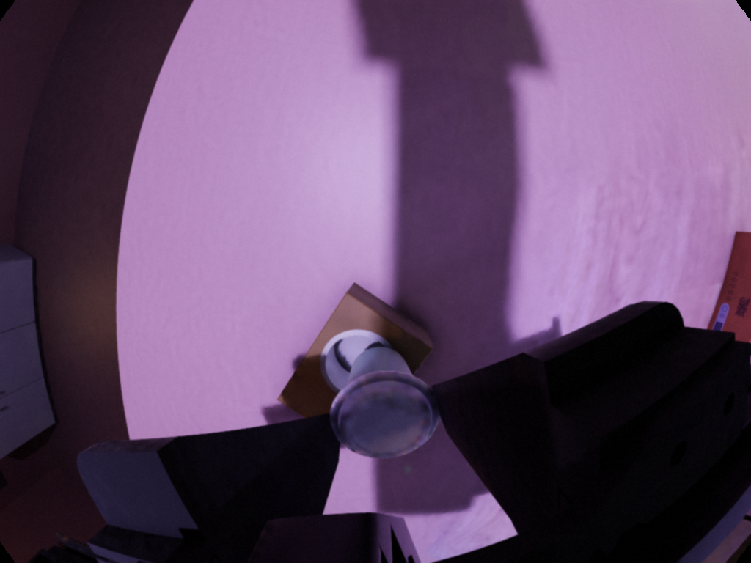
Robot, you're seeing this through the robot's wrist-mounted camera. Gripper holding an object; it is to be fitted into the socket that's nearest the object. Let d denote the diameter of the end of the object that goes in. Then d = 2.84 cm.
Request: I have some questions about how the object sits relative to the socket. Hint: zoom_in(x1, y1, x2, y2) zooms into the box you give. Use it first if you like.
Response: zoom_in(290, 300, 460, 470)
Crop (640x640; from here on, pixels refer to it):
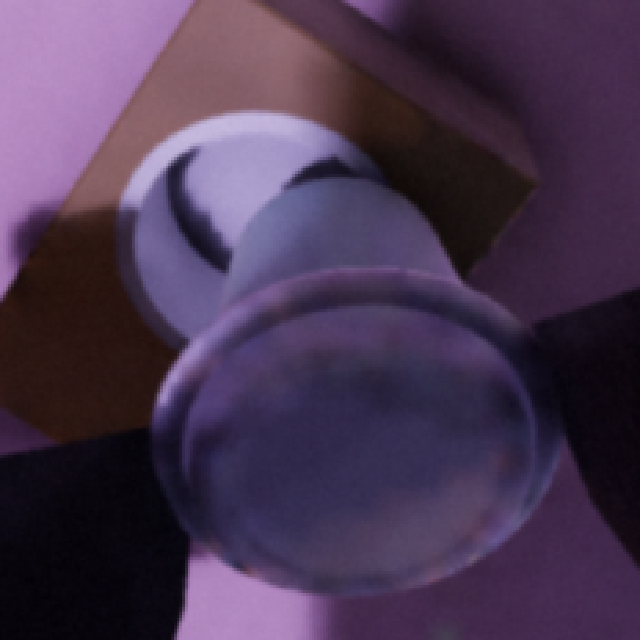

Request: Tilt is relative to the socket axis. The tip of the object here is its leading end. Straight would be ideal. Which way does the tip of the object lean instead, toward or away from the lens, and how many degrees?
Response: Toward the lens, 2°

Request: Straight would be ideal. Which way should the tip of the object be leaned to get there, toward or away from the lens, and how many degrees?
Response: Away from the lens, 2°

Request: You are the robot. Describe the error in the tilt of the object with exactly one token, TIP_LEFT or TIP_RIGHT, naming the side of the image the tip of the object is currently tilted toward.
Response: TIP_LEFT
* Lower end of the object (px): (335, 264)
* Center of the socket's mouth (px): (261, 253)
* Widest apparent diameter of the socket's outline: 257 px
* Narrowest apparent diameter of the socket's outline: 229 px
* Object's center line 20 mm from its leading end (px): (347, 355)
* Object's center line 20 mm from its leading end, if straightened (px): (326, 345)
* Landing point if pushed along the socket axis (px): (336, 259)
